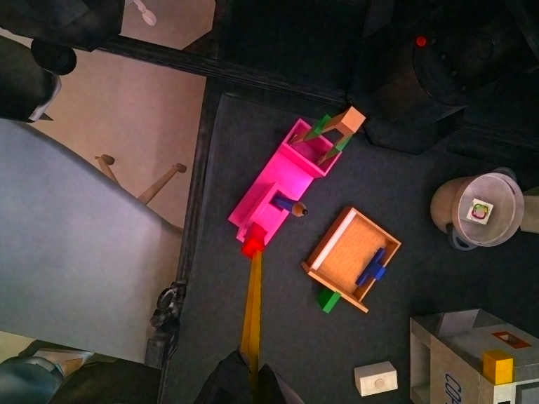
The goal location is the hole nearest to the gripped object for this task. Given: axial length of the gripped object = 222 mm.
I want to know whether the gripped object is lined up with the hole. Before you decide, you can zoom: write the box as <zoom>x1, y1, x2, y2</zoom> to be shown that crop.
<zoom>190, 190, 290, 290</zoom>
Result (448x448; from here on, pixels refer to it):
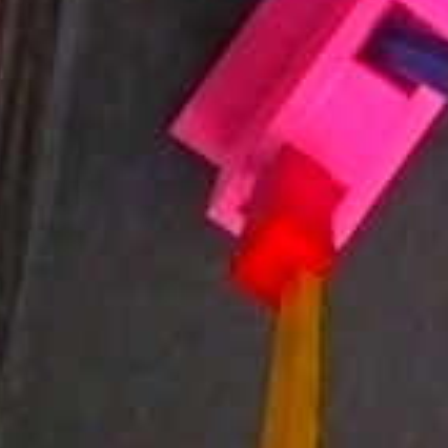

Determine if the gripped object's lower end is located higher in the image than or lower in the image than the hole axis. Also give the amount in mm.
higher, 6 mm

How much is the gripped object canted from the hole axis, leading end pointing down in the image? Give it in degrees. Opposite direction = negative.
-4

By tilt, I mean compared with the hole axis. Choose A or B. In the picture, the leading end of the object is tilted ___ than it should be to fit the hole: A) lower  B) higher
B

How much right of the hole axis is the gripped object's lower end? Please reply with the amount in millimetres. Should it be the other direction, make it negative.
0
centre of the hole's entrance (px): (293, 198)
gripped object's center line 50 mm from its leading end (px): (283, 249)
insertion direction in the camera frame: [-0.09, -0.07, 0.99]
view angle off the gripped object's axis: 17 degrees

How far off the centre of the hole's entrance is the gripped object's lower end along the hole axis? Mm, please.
Can't tell exactly when looking along the axis: roughly 0 to 23 mm. A side view would settle it.
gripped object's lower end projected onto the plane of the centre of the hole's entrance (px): (293, 175)
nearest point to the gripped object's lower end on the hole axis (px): (293, 202)
